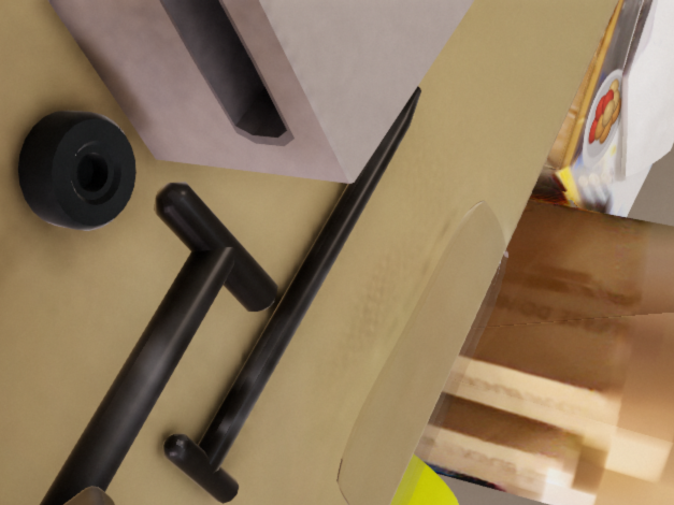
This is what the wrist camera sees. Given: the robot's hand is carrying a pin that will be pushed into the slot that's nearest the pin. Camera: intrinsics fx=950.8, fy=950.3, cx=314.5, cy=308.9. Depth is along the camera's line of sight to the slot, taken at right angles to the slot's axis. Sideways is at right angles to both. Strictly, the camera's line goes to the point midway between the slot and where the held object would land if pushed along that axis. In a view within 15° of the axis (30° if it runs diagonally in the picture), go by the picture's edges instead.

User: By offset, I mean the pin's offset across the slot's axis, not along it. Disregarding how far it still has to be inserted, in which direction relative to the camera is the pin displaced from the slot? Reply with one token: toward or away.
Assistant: away

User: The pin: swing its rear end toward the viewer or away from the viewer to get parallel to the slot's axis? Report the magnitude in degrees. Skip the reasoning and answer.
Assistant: Away, 3°

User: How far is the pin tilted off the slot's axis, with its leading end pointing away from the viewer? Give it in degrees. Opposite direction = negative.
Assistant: +3

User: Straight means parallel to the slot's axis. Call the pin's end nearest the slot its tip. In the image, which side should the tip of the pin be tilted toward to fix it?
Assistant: Right

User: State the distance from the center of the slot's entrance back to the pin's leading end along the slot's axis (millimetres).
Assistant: 17.4 mm

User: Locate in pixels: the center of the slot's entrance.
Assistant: [224, 63]

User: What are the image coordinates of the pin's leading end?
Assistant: [227, 233]

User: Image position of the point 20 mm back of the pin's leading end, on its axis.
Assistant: [142, 378]

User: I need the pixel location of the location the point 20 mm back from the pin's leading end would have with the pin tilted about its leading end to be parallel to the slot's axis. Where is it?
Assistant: [128, 372]

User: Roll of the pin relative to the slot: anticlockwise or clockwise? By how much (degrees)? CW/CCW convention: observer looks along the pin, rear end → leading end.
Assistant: Anticlockwise, 10°

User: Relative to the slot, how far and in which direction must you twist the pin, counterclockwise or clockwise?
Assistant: Twist it 10° clockwise.

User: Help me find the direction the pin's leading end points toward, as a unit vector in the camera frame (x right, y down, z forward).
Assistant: [0.40, -0.80, 0.45]

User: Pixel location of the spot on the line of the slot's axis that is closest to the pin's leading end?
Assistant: [142, 165]

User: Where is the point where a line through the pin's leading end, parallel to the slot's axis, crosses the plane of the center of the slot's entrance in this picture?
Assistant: [302, 129]

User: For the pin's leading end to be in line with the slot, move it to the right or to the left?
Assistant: Left

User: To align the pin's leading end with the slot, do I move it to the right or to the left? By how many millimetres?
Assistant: Left, 12.1 mm
